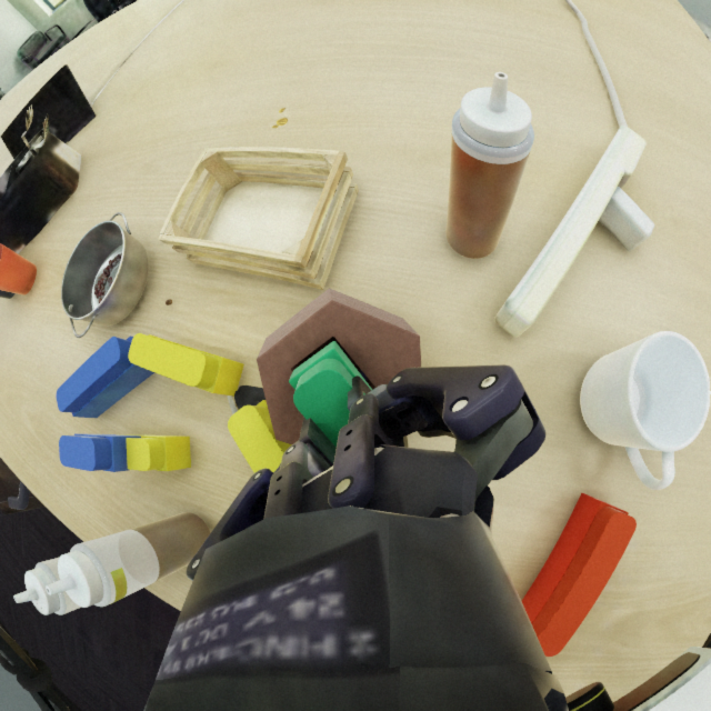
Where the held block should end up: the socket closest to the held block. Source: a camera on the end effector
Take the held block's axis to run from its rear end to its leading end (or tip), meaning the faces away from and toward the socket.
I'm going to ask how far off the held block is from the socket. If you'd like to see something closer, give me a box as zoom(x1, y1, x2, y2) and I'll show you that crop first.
zoom(230, 300, 450, 520)
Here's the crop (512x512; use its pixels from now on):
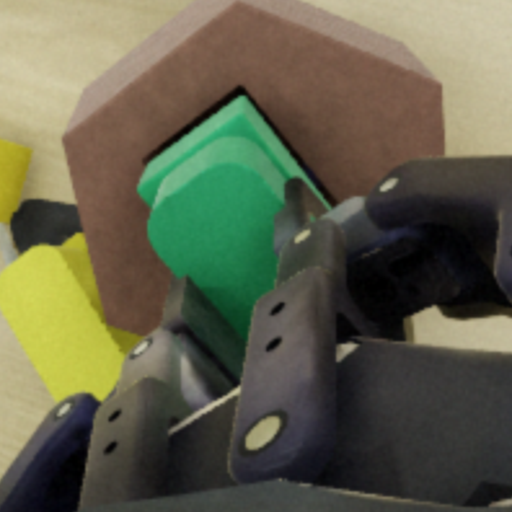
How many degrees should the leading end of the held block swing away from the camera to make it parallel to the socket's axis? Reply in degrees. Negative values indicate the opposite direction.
-5
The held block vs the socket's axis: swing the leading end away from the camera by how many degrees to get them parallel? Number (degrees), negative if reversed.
-5
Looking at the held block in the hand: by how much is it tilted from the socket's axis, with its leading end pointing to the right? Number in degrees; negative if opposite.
3
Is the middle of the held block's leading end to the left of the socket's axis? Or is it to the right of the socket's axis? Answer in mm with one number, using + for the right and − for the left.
0
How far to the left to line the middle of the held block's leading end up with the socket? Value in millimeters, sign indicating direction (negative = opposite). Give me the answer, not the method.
0
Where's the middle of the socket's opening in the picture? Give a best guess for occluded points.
(266,212)
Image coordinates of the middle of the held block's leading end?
(268,224)
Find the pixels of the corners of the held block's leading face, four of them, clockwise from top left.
(144,165), (243,93), (386,279), (291,341)
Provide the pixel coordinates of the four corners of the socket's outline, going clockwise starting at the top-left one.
(140,160), (241,83), (383,258), (289,323)
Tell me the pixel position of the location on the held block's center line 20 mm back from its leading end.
(269,256)
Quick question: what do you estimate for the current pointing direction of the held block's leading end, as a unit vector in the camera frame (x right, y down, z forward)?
[-0.04, -0.26, 0.97]
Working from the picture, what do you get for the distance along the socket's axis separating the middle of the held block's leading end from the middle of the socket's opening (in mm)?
9
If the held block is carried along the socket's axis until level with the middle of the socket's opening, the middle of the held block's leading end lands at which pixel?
(266,210)
